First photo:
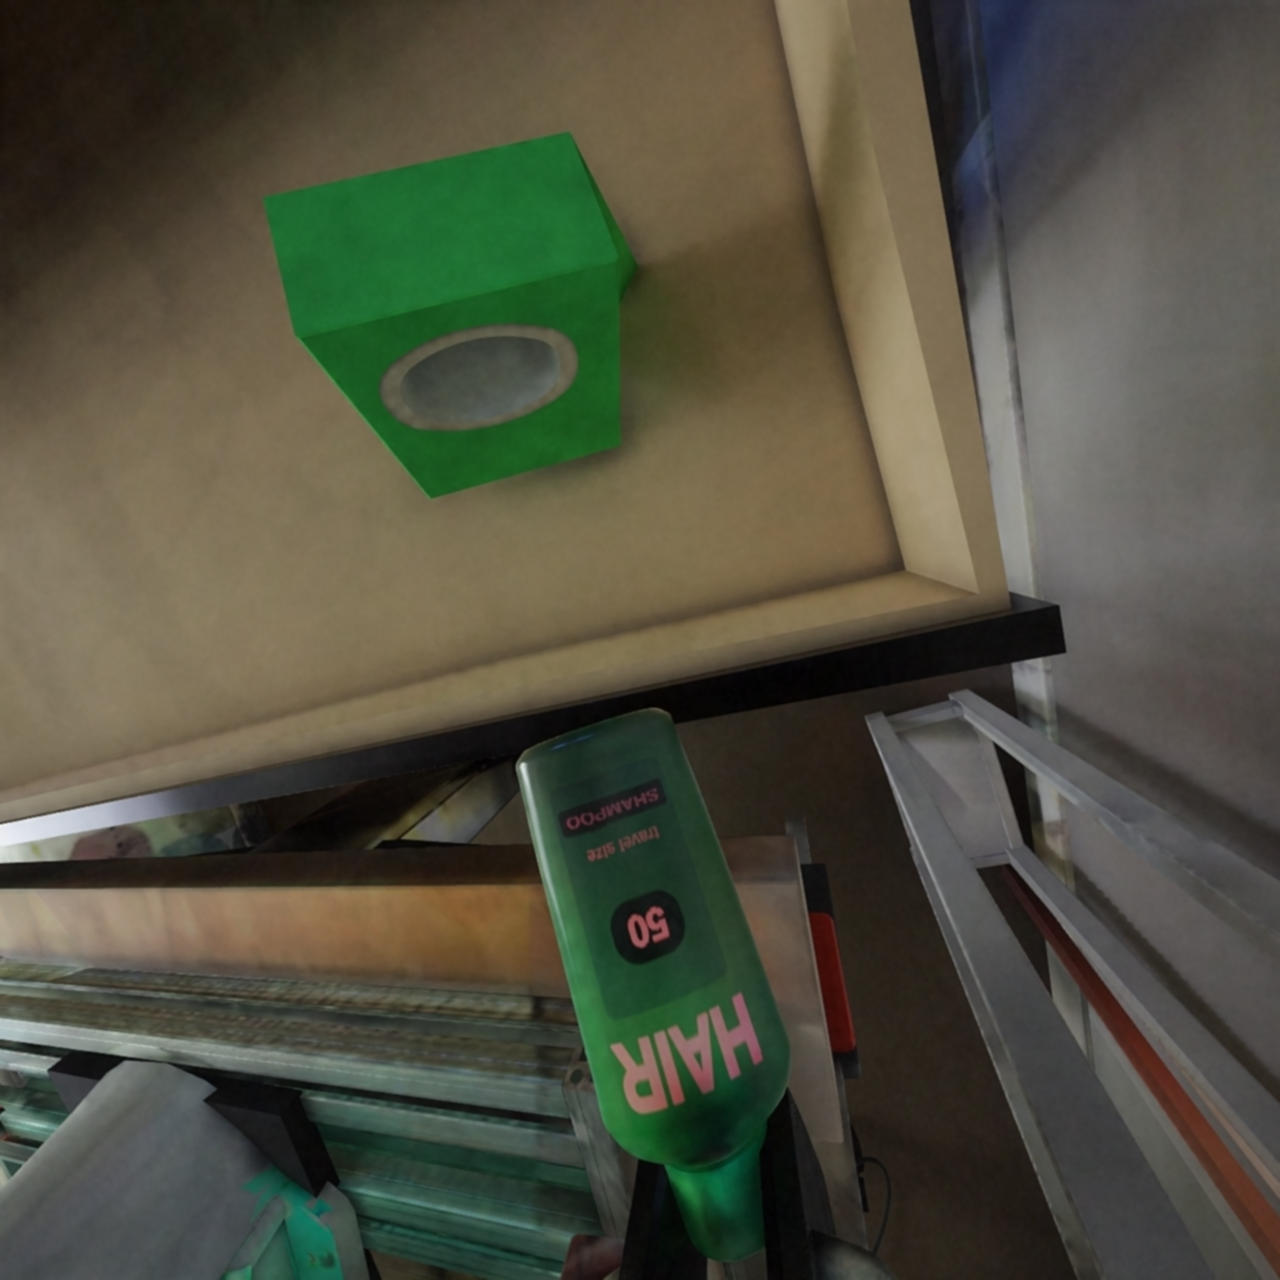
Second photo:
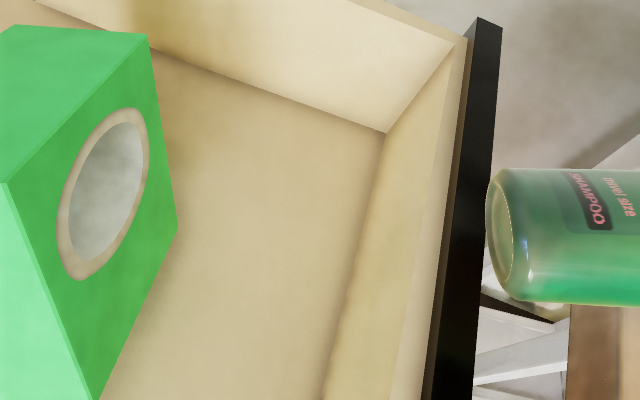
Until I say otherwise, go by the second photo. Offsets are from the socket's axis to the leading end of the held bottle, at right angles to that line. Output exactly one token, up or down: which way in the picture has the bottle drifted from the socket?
down

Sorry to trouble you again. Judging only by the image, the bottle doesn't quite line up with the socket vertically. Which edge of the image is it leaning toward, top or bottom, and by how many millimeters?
Bottom, 2 mm

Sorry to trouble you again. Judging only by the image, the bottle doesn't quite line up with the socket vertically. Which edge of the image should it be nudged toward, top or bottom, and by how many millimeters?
Top, 2 mm

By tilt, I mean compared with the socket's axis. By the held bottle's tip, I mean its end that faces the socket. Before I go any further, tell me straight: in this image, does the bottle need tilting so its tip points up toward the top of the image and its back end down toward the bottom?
Yes

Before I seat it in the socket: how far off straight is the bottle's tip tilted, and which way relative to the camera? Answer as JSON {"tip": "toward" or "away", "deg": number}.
{"tip": "away", "deg": 3}

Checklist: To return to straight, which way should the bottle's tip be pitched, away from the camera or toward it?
The tip should be pitched 3° toward the camera.

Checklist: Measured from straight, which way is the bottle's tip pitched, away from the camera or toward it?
The tip is pitched 3° away from the camera.

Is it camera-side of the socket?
No.
